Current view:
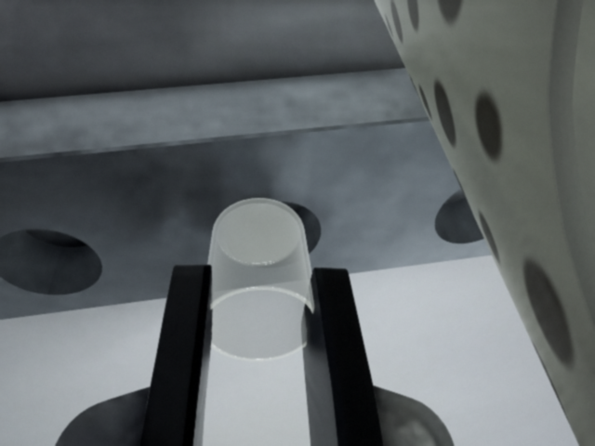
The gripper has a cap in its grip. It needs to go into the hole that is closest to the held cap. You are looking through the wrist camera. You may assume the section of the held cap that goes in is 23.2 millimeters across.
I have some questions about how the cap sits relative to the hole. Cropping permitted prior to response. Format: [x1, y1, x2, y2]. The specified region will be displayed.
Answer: [140, 160, 380, 400]
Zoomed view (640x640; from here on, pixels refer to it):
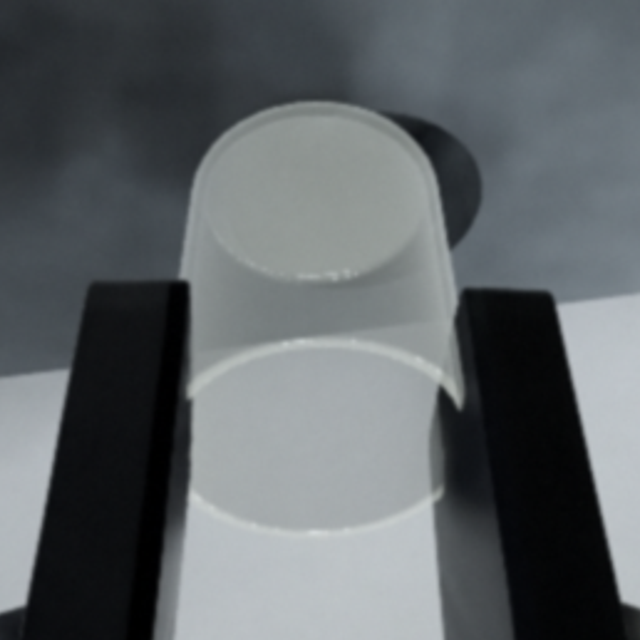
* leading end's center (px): (316, 195)
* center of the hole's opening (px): (357, 206)
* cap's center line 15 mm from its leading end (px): (318, 312)
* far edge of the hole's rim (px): (367, 287)
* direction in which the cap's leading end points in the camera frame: [-0.08, -0.63, 0.77]
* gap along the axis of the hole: 2.0 mm
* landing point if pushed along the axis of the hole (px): (314, 180)
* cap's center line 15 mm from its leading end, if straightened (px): (332, 321)

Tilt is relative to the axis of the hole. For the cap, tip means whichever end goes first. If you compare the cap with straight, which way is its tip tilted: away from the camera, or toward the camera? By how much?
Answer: Away from the camera, 6 degrees

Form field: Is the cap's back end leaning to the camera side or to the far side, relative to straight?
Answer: The back end leans 6° to the camera side.

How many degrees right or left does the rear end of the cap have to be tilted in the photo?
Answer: 4° right.

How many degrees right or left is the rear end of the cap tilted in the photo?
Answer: 4° left.

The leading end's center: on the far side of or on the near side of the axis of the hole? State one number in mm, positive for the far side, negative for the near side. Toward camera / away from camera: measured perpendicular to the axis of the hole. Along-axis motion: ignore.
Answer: -4.4
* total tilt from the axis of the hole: 7 degrees
